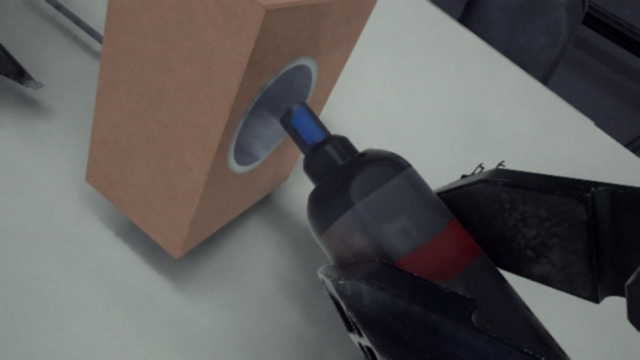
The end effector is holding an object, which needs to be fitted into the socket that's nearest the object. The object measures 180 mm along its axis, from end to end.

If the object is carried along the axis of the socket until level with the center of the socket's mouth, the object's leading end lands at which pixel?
[285, 107]
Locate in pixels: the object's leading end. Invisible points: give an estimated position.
[292, 112]
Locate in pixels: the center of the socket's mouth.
[275, 117]
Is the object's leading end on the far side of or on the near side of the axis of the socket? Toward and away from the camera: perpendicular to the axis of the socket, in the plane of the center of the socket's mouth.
far side
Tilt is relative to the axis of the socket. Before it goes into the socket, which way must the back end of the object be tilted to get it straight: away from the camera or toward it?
The back end must be tilted 3° away from the camera.
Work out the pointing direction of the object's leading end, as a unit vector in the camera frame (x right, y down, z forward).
[-0.59, -0.78, 0.21]
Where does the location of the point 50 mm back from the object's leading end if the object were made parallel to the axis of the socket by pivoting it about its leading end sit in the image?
[428, 212]
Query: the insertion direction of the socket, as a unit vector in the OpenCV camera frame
[-0.78, -0.59, 0.18]
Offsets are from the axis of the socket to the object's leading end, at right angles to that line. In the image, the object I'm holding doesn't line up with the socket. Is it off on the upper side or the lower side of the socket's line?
upper
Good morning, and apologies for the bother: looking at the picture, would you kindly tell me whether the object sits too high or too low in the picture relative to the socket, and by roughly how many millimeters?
Too high, by 4.4 mm
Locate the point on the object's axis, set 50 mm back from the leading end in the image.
[396, 245]
